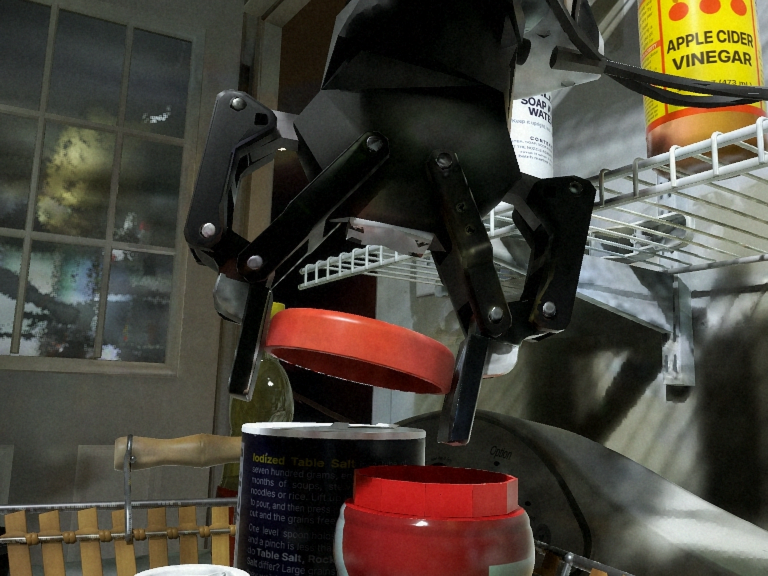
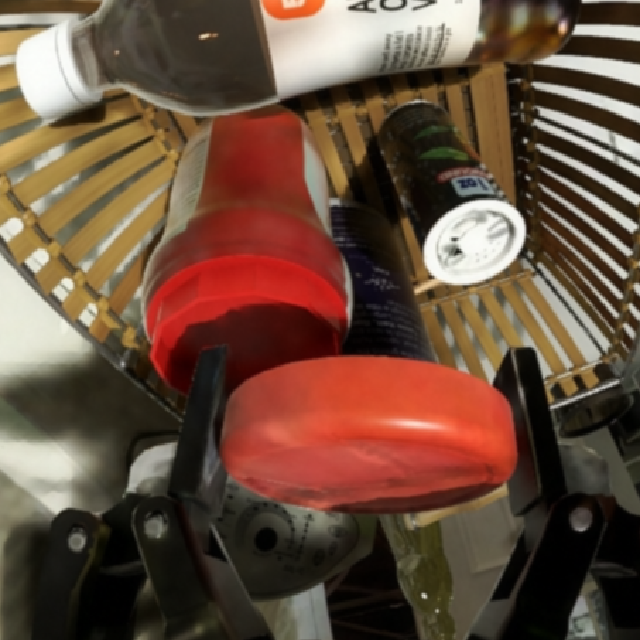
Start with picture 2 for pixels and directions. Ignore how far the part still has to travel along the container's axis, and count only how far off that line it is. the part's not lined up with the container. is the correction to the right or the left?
to the left
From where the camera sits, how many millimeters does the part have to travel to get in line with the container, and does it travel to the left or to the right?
29.5 mm, to the left
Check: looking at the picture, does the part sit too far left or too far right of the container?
Too far right
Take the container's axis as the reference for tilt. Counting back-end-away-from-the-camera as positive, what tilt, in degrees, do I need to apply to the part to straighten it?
-5 degrees
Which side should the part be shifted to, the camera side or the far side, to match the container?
The far side, 15.9 mm.
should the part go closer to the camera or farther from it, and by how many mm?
farther from the camera, 15.9 mm
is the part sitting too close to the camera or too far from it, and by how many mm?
too close to the camera, 15.9 mm
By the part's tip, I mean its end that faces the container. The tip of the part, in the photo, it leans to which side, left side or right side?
right
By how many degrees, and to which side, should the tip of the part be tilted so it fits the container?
11° to the left
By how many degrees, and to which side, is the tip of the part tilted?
11° to the right
